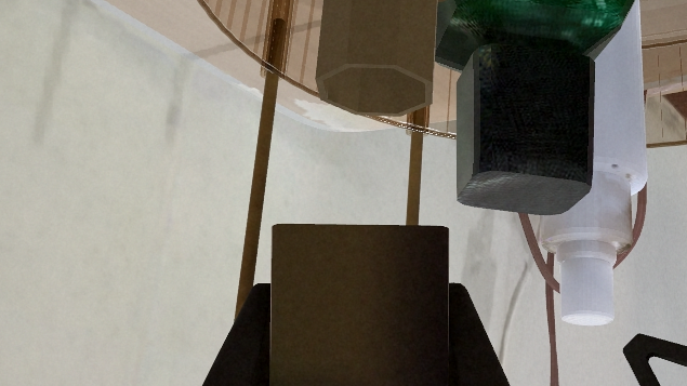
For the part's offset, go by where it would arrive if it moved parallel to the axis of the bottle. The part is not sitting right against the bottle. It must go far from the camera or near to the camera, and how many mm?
Far from the camera, by 7.3 mm.

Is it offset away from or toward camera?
Toward

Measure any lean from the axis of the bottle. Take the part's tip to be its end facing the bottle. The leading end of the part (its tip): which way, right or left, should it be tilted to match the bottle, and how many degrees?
Right, 3.9°
